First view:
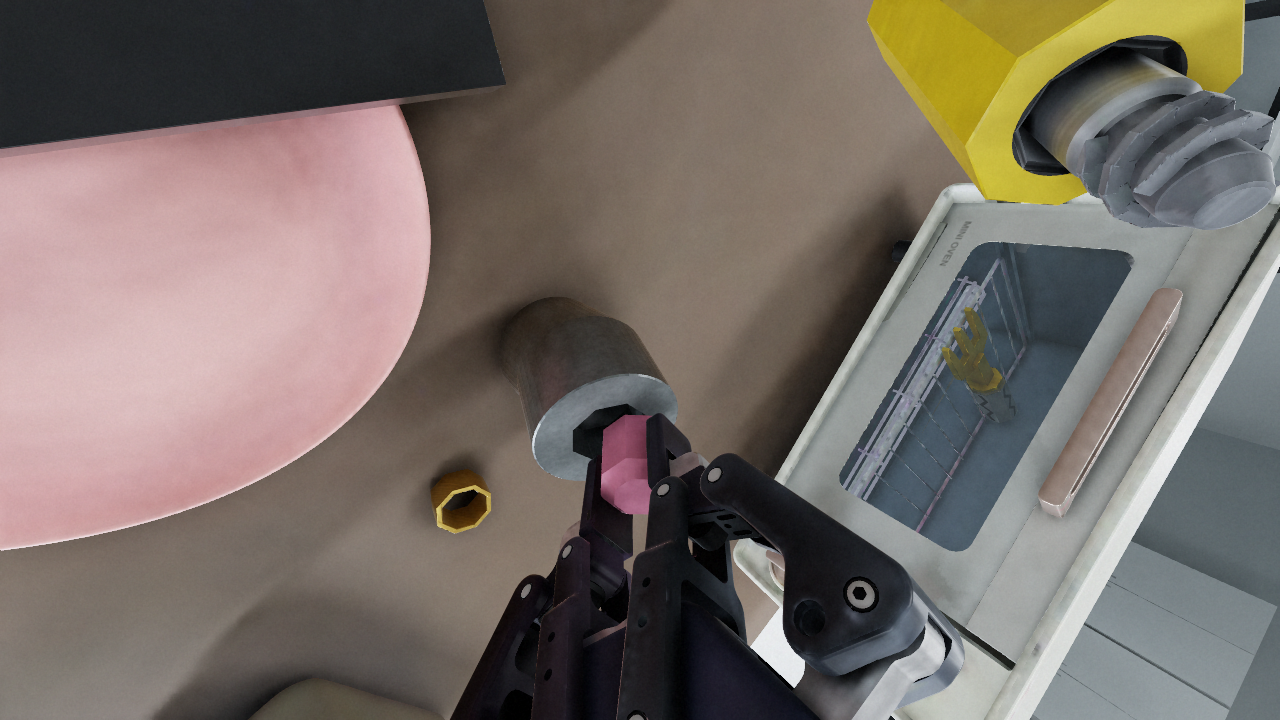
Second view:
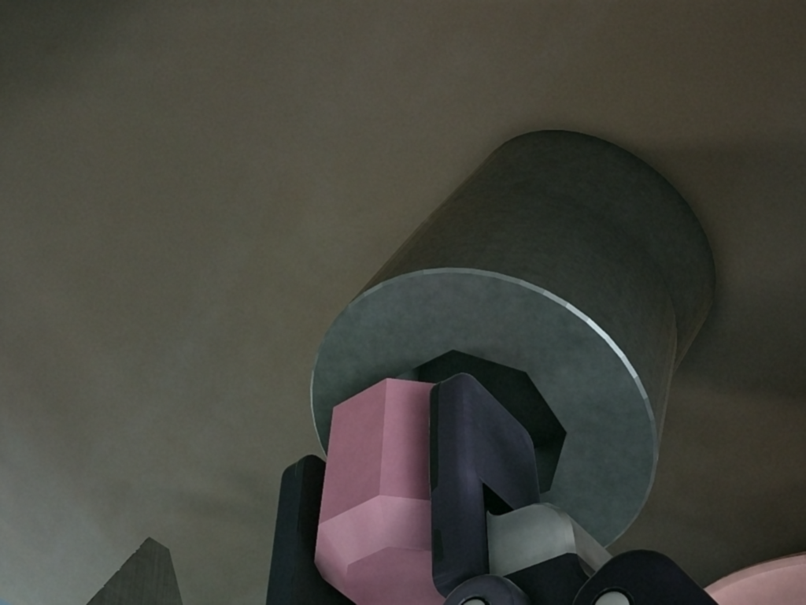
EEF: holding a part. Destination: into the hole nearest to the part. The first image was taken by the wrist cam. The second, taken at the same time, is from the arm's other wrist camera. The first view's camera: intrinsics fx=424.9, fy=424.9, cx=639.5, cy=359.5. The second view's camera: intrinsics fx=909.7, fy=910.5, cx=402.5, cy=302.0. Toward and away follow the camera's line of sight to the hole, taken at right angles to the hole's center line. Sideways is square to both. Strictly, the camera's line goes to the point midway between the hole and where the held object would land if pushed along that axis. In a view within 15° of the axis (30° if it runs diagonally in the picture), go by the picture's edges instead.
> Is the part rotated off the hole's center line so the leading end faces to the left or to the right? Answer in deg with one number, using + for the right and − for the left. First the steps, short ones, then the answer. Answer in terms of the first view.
Leading end at (636, 441)
30 mm back along its center line: (639, 497)
If it were straight, that would be at (664, 501)
The difference has a component of 21.1 px to the left
At about 2.75 px/mm, that's 21.1 / 2.75 = 7.7 mm
Its tail end leans asin(7.7 / 30) = 15° that way, so its leading end points to the right
Answer: +15

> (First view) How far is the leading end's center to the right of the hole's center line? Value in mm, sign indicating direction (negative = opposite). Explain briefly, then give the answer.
Leading end at (636, 441), hole at (609, 432)
Gap along the axis ≈ 7.3 mm
Pushed straight in, it lands at (630, 428)
Its miss has a component of 20.9 px to the right
Scale that way ≈ 2.35 px/mm
Offset = 20.9 / 2.35 = 8.9 mm
Answer: +8.9

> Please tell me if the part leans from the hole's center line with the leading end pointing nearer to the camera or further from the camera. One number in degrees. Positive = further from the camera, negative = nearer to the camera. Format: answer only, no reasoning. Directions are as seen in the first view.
+15

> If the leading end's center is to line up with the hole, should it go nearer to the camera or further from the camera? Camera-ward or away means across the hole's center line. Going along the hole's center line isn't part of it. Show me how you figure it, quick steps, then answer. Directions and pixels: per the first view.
The first view: leading end at (636, 441), hole at (609, 432)
The second view: leading end at (410, 438), hole at (472, 433)
Let g be the gap along the axis, d the offset away from the first view's camera, and s the offset to the right in the first view
s ≈ 8.9 mm
In the first view it looks 7.6 mm out along the axis: 0.79 g + 0.61 d - 0.02 s = 7.6
In the second view it looks 5.7 mm out along the axis: 0.61 g - 0.69 d + 0.4 s = 5.7
Solving: g = 7.3 mm, d = 3.3 mm
Answer: Nearer
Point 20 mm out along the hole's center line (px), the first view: (625, 470)
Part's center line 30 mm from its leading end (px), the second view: (405, 586)
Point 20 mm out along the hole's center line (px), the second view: (439, 501)
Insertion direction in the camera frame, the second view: [0.33, -0.42, 0.84]
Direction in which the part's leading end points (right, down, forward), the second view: [0.03, -0.62, 0.79]
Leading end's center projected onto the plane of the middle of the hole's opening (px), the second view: (423, 416)
